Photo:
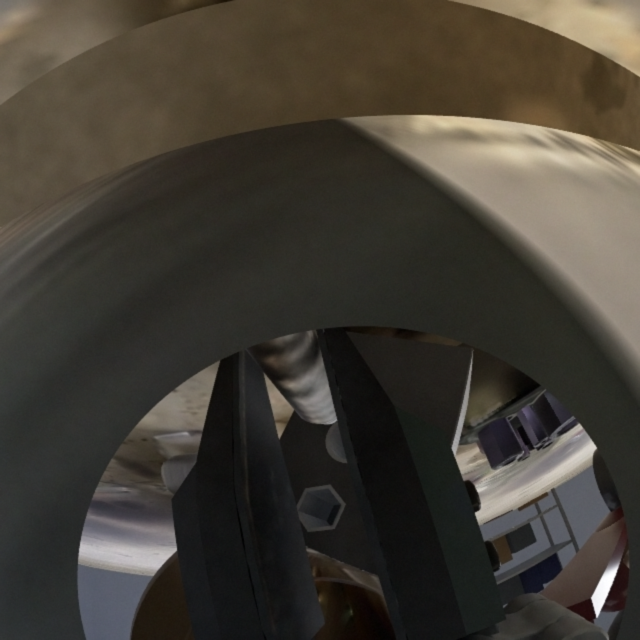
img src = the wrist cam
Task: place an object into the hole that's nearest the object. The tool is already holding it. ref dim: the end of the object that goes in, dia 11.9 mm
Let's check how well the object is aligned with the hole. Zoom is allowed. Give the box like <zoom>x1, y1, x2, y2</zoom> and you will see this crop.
<zoom>160, 280, 390, 510</zoom>
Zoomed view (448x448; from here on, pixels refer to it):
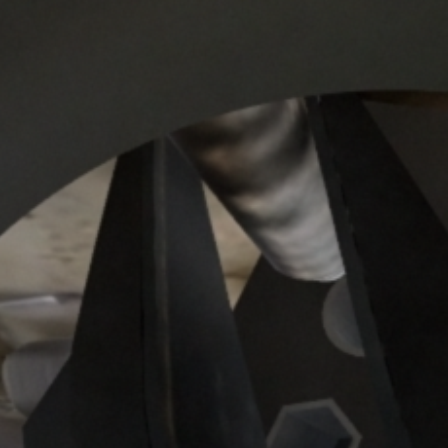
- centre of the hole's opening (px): [370, 309]
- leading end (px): [330, 262]
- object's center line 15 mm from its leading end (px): [291, 203]
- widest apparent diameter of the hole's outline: 85 px
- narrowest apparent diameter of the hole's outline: 75 px
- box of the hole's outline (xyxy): [329, 271, 412, 349]
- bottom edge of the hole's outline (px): [372, 348]
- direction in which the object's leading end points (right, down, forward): [0.31, 0.66, 0.69]
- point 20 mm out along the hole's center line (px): [333, 259]
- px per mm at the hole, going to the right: 6.0
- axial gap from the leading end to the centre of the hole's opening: 24.2 mm
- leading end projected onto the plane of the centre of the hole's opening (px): [377, 323]
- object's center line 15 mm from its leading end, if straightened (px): [288, 205]
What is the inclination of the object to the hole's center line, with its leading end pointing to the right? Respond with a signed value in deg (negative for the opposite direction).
-1
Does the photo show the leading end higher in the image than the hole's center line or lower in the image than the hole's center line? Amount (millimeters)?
2.6 mm lower
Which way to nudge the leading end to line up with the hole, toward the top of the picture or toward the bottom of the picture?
up
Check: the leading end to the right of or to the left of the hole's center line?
right
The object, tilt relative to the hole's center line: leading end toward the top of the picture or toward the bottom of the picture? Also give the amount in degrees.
0 deg
